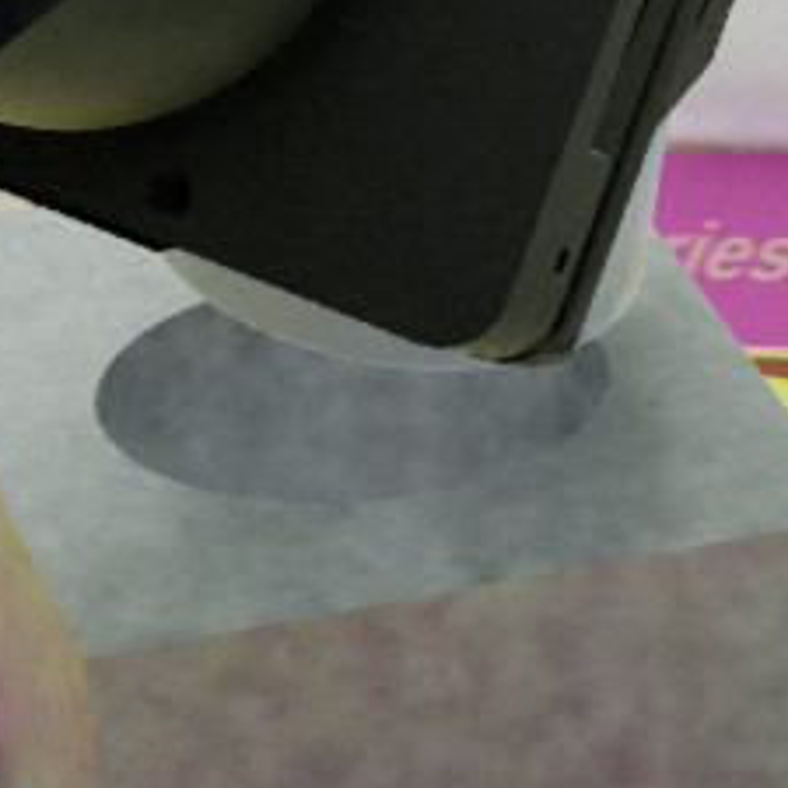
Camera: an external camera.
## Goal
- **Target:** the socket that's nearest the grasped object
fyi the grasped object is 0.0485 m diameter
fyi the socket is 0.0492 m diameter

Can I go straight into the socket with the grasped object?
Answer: No. Tilt the grasped object's top 12.2 degrees left and 4.8 degrees away from the camera, pivoting on its bottom. Shift the grasped object 4 mm left and 6 mm towards the camera. Then guide it straight in.
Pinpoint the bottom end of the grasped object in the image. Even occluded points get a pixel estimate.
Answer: (388, 244)
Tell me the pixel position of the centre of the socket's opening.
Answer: (352, 384)
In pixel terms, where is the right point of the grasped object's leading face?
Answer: (639, 272)
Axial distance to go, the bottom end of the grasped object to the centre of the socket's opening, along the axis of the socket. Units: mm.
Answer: 12 mm
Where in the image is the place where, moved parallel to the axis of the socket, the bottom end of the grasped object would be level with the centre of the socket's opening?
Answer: (396, 353)
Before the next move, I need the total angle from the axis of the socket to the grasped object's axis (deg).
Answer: 13.1 degrees
